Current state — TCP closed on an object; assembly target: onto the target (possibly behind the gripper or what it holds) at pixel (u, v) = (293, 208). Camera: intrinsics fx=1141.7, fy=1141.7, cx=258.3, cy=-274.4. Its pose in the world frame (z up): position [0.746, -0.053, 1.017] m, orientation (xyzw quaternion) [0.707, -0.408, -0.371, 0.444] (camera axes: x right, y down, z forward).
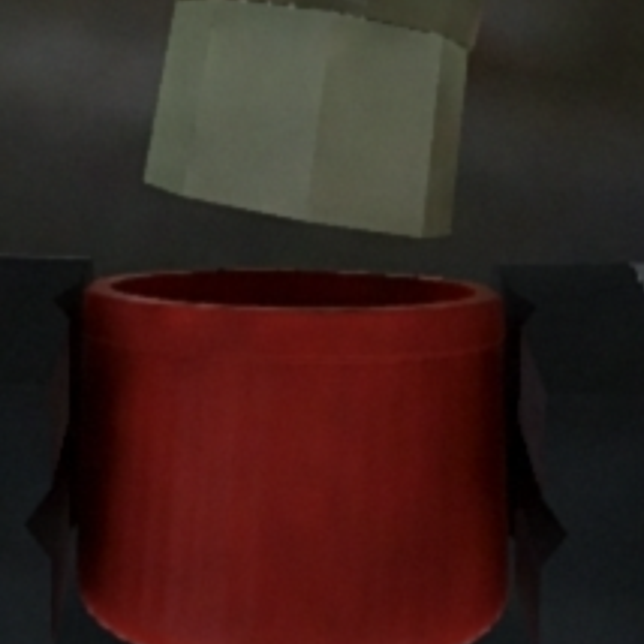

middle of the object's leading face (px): x=292, y=286
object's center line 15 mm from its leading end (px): x=291, y=527
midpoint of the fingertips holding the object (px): x=290, y=337
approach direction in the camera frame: [0.16, -0.93, 0.33]
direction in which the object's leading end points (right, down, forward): [0.01, -0.93, 0.36]
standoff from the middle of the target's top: 5 mm
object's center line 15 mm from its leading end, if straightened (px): x=259, y=522
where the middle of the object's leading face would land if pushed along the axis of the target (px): x=301, y=216
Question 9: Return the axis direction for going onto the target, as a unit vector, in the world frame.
[0.00, 0.00, -1.00]
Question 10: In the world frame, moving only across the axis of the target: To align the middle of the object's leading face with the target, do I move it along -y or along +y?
-y
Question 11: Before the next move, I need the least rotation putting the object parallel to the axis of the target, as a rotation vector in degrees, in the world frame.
[-7, -5, 0]
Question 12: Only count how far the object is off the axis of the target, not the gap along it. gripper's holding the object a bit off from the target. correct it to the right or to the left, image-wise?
to the left
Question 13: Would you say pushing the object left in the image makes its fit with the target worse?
No
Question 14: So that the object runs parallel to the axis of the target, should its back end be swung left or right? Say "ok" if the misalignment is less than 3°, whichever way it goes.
left
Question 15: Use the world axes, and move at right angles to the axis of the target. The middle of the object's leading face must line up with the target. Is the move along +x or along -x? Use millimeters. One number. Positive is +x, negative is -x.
-8
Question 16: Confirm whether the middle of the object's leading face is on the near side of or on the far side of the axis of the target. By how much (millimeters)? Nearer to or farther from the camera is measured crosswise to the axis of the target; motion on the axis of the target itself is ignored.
Unclear from this view: somewhere between 17 mm to the near side and 1 mm to the far side. I'd look again from closer, or from another side.
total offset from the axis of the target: 9 mm
